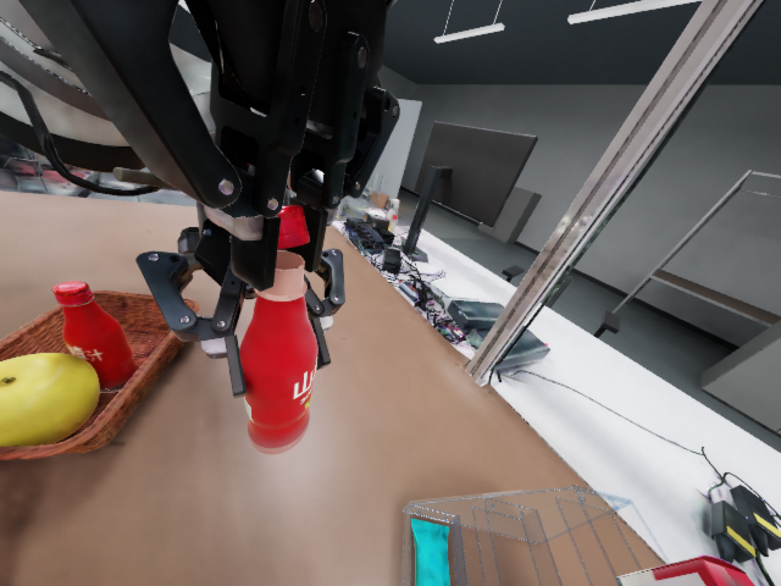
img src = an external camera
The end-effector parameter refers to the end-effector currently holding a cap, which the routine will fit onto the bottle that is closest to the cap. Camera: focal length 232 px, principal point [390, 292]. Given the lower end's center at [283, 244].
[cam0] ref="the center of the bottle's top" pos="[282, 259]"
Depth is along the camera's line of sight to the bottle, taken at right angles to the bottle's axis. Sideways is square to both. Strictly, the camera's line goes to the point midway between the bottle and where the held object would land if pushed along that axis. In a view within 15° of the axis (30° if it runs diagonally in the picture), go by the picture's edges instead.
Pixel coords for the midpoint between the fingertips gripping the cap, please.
[279, 269]
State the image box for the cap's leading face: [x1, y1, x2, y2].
[253, 239, 310, 250]
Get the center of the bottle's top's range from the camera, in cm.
14.4 cm
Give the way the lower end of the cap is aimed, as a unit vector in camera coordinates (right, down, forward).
[0.07, 0.92, 0.39]
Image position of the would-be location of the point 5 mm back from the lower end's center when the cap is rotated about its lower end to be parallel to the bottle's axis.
[283, 235]
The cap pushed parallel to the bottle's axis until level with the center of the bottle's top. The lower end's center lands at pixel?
[282, 259]
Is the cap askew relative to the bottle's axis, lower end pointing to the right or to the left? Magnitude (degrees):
Right, 14 degrees
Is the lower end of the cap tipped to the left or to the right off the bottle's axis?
Right
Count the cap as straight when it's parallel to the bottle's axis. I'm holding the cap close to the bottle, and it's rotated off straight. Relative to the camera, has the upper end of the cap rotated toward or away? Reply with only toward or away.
away
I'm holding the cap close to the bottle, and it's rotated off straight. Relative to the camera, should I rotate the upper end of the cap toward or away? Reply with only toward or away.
toward
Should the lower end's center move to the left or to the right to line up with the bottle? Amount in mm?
Left, 0.2 mm
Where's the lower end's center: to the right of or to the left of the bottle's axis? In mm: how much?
Right, 0.2 mm
